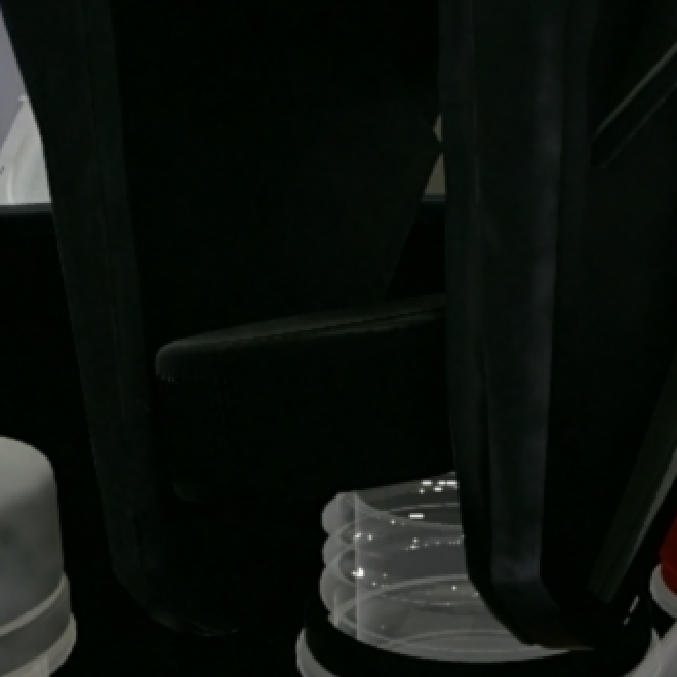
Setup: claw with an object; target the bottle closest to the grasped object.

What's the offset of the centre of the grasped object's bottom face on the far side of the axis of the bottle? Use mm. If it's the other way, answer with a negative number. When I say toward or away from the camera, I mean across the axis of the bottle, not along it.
-9.7
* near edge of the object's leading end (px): (351, 492)
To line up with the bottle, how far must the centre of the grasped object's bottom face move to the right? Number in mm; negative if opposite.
9.5
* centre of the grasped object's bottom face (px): (364, 459)
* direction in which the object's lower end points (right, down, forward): [0.15, 0.98, 0.13]
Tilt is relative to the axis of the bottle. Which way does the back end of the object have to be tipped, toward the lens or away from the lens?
Toward the lens
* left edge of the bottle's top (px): (335, 484)
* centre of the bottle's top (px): (479, 483)
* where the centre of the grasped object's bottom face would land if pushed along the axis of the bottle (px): (365, 520)
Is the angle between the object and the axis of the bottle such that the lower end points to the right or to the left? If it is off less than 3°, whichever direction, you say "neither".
right
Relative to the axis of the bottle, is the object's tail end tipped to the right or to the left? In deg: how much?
left, 8.7°
